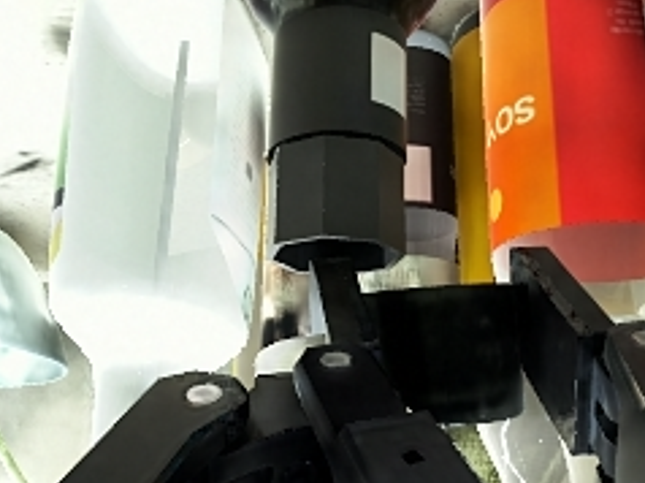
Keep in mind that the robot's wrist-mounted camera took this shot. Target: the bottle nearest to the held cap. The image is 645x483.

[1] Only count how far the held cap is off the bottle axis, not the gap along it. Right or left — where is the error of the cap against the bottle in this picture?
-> Right
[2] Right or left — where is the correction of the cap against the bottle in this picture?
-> Left
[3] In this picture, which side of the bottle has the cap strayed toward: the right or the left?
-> It has strayed toward the right.
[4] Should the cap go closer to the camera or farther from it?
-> Farther
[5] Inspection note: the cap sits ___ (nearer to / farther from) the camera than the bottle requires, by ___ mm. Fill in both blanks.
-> Nearer to, 3 mm
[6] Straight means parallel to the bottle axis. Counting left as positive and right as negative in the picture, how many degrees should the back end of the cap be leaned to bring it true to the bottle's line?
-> 5°
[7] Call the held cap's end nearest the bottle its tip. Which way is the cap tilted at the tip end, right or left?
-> Left
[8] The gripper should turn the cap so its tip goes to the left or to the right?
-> So the tip goes to the right.
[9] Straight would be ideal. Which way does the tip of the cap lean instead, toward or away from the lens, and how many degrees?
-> Toward the lens, 12°
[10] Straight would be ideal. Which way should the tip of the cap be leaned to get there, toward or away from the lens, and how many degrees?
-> Away from the lens, 12°
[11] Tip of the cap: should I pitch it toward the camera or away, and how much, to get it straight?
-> Away, 12°
